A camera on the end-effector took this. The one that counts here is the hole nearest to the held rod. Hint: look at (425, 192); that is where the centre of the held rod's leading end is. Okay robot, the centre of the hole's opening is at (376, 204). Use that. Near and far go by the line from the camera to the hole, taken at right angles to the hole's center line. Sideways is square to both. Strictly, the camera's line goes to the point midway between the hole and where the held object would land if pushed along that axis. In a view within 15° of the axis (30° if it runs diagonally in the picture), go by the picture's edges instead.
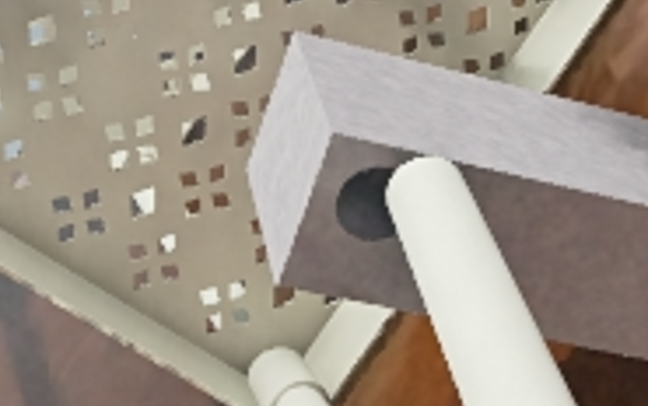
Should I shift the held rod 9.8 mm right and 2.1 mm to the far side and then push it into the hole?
No. That move goes the wrong way. Move the held rod 9.8 mm left and 2.1 mm to the far side. Then slide it straight in.
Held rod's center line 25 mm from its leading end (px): (454, 256)
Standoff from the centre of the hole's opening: 6.7 mm
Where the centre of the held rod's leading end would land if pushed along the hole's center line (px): (418, 175)
